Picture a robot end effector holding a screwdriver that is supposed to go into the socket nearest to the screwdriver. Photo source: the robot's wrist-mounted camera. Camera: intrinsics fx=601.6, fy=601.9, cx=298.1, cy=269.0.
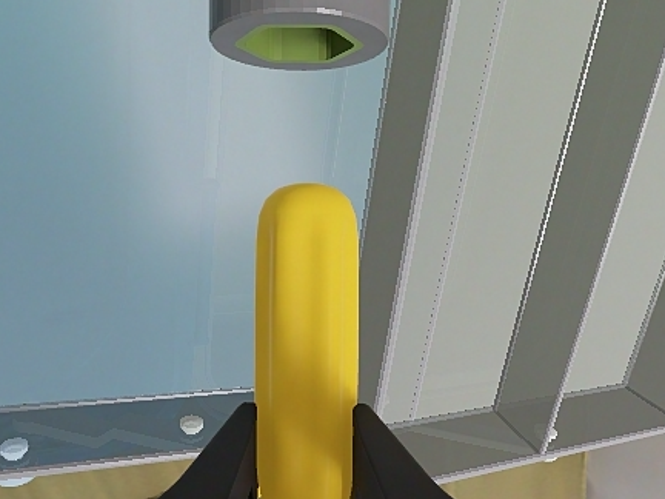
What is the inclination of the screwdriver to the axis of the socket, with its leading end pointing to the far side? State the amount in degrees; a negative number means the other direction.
3
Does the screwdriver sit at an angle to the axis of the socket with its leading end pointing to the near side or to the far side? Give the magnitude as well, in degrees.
far side, 3°
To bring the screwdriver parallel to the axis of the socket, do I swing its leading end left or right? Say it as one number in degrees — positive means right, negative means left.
0
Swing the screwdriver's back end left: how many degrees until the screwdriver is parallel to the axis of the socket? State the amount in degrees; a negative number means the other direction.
0
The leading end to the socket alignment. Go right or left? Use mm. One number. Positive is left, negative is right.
1.8
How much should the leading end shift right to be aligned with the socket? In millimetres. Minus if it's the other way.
-1.8
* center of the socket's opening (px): [299, 45]
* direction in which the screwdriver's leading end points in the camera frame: [0.01, -1.00, 0.01]
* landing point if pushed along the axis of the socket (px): [309, 44]
